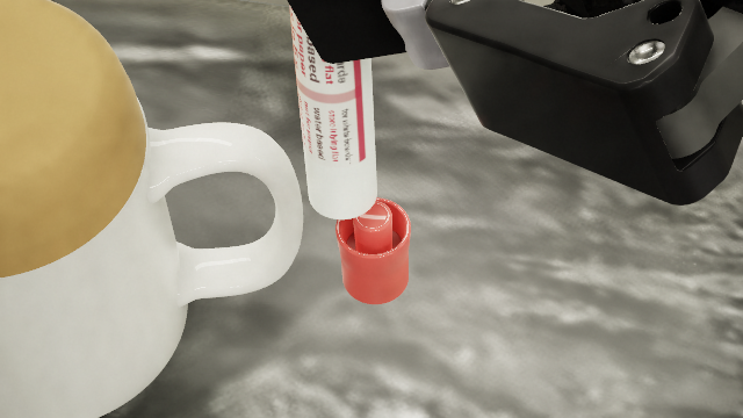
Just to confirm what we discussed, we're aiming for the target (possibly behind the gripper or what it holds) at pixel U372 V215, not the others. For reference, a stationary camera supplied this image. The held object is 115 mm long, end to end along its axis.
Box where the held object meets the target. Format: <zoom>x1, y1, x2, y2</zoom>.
<zoom>260, 90, 410, 240</zoom>
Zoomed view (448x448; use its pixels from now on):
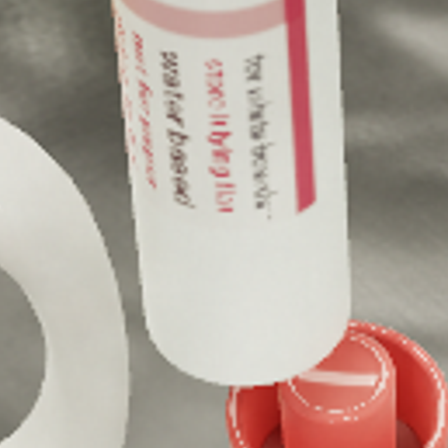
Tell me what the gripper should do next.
Tilt the held object's top 5° nearer to the camera, pivoting on its bottom. Move the held object 7 mm to the right and 6 mm nearer to the camera. Then push it straight on.
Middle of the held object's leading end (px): (248, 313)
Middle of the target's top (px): (336, 373)
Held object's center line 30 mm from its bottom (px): (228, 53)
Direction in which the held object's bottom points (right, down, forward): [0.04, 0.67, 0.74]
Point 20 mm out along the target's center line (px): (329, 222)
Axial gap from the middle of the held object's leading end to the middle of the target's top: 1 mm
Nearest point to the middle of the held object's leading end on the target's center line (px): (336, 364)
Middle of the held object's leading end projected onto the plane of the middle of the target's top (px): (249, 323)
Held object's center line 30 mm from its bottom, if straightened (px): (230, 80)
